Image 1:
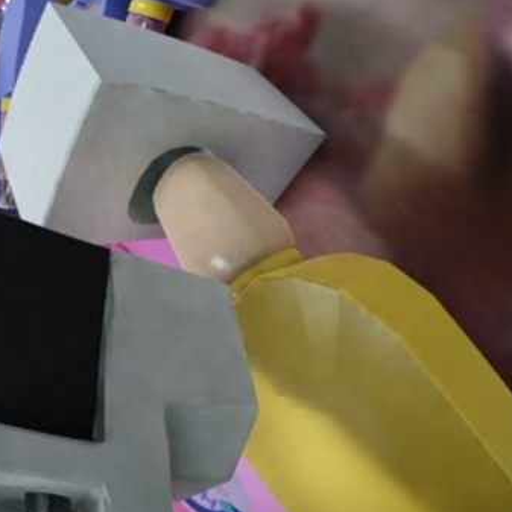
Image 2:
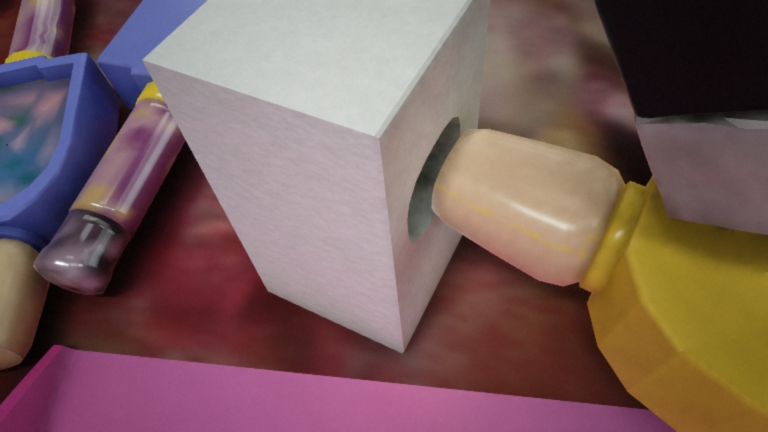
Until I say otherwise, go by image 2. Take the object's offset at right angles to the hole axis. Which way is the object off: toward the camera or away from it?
Away from the camera, 3.1 mm.
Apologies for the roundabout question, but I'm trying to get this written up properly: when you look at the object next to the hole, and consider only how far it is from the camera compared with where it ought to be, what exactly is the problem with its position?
It's too far from the camera
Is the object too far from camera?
Yes
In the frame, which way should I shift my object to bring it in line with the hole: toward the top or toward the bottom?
bottom
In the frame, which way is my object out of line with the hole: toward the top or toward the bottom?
top
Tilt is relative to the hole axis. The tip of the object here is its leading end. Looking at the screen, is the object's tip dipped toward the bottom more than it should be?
No
